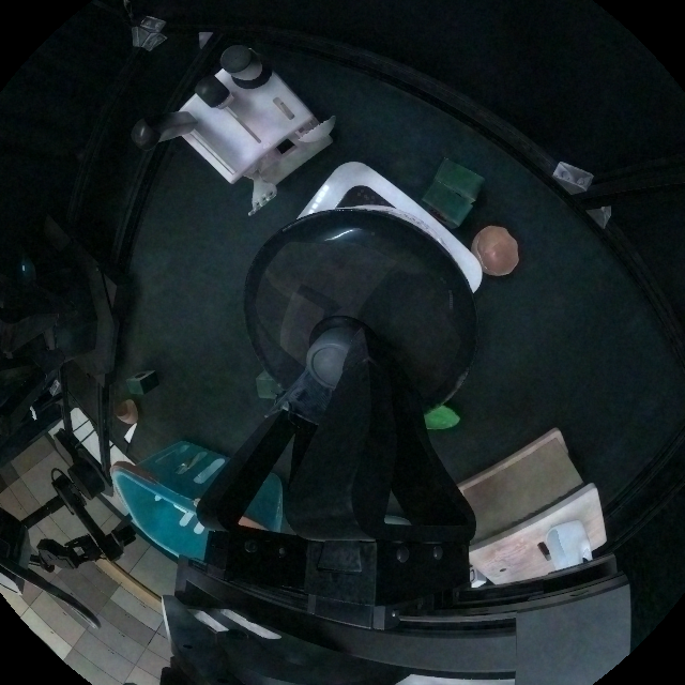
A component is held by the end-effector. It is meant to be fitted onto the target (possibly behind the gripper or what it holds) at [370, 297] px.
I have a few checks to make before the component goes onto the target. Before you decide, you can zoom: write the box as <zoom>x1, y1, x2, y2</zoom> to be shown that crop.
<zoom>180, 110, 570, 500</zoom>
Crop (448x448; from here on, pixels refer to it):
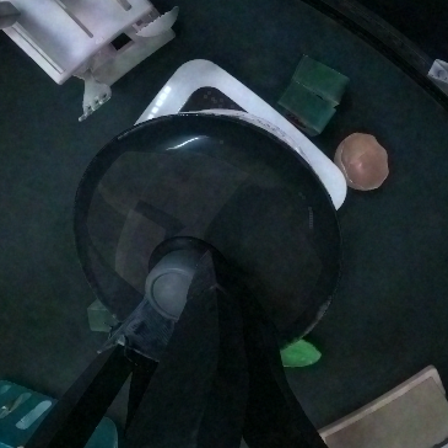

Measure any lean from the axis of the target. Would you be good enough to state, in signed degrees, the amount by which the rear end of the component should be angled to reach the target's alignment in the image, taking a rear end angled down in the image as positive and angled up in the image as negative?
-14°

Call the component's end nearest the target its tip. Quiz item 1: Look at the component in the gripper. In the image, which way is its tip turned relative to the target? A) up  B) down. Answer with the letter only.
A

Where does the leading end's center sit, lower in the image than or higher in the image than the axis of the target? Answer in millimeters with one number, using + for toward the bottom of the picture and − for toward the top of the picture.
+8.8

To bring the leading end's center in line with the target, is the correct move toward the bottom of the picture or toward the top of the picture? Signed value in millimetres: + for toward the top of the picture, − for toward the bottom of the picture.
+8.8

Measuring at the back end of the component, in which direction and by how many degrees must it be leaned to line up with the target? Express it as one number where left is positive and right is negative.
-6°

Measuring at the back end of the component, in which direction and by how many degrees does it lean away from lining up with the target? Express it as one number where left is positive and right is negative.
+6°

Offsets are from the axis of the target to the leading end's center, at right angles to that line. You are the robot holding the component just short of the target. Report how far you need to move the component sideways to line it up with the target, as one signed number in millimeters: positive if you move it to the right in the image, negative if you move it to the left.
+2.8 mm

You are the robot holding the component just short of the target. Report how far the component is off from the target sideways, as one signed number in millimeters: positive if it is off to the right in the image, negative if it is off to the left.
-2.8 mm
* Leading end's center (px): (199, 254)
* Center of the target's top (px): (218, 215)
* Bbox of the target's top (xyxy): [118, 109, 322, 310]
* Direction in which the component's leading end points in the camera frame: [0.29, -0.52, 0.80]
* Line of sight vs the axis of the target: 11°
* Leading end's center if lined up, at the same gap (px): (206, 234)
